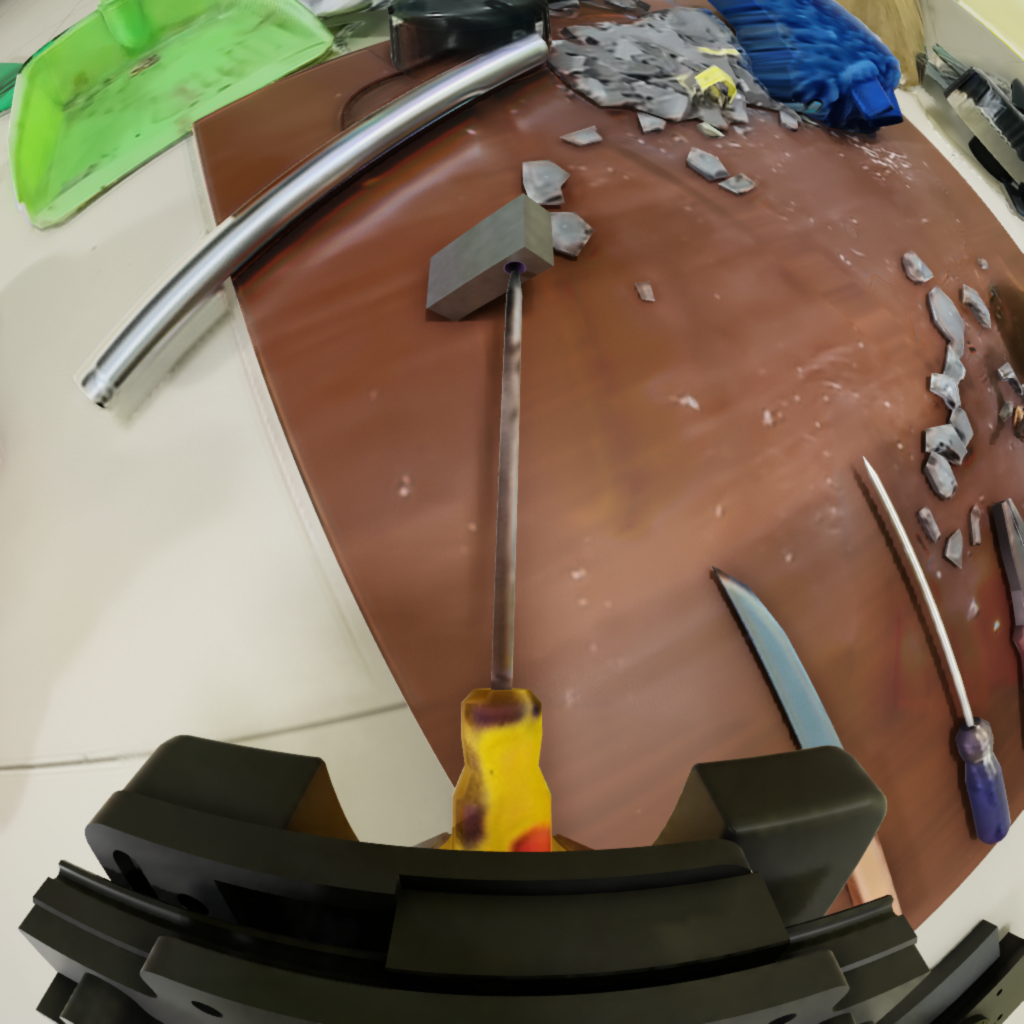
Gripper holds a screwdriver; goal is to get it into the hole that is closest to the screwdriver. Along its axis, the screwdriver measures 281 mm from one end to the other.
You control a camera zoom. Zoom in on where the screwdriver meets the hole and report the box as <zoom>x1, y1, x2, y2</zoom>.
<zoom>460, 220, 570, 330</zoom>
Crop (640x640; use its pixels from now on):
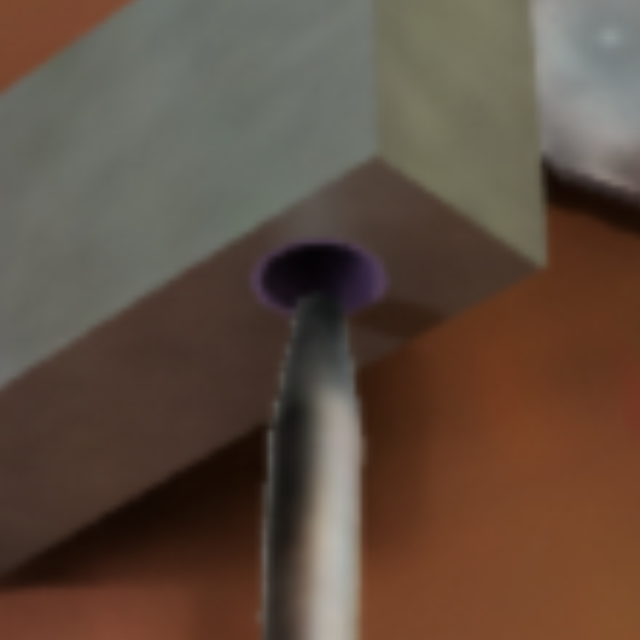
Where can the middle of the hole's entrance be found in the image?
(319, 279)
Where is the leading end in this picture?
(319, 308)
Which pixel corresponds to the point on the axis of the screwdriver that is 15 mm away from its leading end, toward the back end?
(318, 476)
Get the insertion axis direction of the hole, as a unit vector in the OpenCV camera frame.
[-0.01, -0.98, 0.21]
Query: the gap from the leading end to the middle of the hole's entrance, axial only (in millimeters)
1
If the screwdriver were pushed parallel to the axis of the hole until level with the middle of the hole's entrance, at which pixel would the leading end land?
(319, 296)
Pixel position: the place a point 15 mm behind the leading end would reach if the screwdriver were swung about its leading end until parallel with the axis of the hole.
(321, 486)
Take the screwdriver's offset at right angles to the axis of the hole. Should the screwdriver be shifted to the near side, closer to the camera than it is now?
Yes
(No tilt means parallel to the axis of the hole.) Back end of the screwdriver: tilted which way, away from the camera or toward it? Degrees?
Toward the camera, 4°
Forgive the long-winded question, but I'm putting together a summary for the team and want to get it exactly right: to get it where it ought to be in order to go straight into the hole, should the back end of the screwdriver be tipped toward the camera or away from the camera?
Away
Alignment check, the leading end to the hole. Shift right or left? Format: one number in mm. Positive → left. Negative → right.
0
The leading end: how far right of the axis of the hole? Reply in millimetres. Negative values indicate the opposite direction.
0
